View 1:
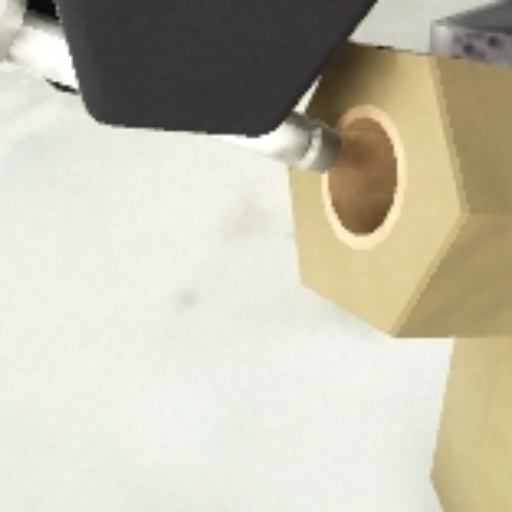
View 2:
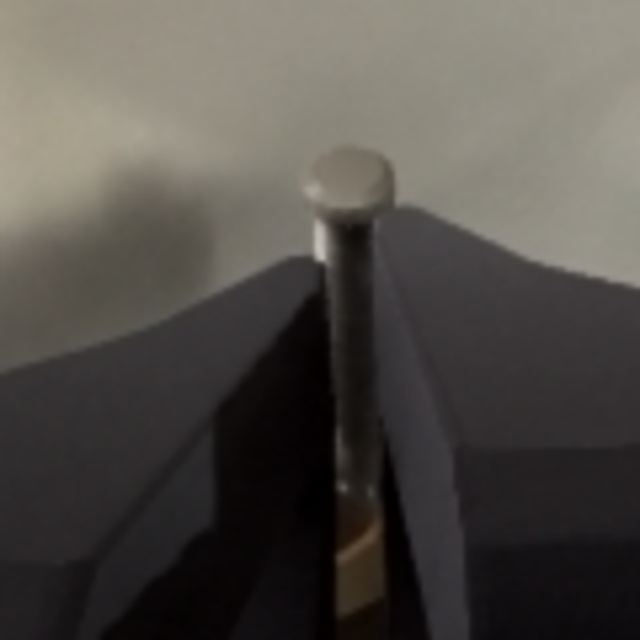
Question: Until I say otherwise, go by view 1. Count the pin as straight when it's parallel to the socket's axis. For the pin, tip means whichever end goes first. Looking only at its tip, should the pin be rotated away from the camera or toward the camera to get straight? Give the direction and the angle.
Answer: Away from the camera, 9°
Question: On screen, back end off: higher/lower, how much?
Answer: Higher, 13°
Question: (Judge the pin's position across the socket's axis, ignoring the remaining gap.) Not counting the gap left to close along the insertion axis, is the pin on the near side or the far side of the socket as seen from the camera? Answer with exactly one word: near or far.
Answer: far
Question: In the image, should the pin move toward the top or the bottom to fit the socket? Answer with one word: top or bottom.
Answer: bottom
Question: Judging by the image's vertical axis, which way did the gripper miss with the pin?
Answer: Up
